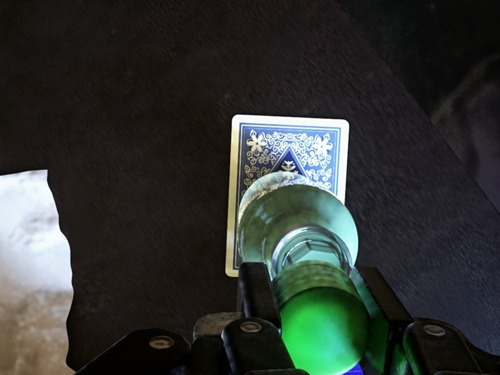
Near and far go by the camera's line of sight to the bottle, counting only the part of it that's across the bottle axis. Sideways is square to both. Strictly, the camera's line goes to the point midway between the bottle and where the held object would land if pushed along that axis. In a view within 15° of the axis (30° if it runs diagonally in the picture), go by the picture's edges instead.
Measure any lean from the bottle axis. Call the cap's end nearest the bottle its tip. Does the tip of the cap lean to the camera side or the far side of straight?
It leans to the camera side, by 10°.

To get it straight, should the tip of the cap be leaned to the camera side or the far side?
Lean it 10° to the far side.

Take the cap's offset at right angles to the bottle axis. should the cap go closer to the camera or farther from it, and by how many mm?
closer to the camera, 2.6 mm

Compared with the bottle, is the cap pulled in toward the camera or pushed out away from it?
Pushed out

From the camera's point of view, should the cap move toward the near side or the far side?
Toward the near side.

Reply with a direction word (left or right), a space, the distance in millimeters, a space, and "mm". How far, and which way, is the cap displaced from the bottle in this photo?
left 4.9 mm

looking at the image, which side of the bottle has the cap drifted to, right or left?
left

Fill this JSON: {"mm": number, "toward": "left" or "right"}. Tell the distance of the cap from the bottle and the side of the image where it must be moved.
{"mm": 4.9, "toward": "right"}
